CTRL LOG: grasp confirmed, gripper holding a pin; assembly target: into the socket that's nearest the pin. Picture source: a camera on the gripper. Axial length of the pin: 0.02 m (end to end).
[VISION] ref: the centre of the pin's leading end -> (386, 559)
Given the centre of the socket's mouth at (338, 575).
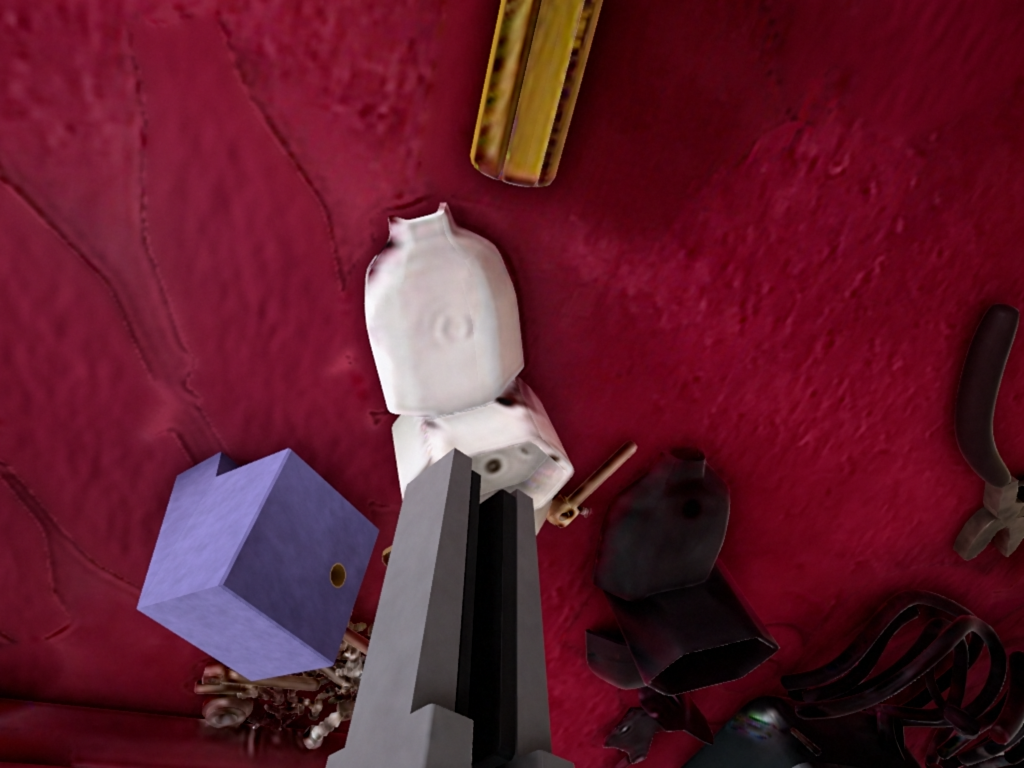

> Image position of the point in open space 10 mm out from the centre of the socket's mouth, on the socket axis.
(373, 566)
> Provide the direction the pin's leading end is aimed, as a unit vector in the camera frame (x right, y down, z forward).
[-0.75, 0.49, 0.43]
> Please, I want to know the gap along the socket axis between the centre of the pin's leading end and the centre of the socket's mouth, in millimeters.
19.1
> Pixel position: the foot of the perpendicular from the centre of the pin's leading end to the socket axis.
(407, 556)
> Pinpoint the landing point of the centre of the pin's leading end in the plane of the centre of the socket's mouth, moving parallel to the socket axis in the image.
(315, 578)
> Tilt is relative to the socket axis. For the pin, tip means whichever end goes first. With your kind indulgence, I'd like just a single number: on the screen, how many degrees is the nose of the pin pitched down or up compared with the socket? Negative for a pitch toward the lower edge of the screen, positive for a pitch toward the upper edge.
-10.8°
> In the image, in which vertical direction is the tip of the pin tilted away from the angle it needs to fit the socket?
Down
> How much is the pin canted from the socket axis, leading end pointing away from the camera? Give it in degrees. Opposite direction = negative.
3.0
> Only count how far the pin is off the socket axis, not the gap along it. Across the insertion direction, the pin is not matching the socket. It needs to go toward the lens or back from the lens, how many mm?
Back from the lens, 6.6 mm.
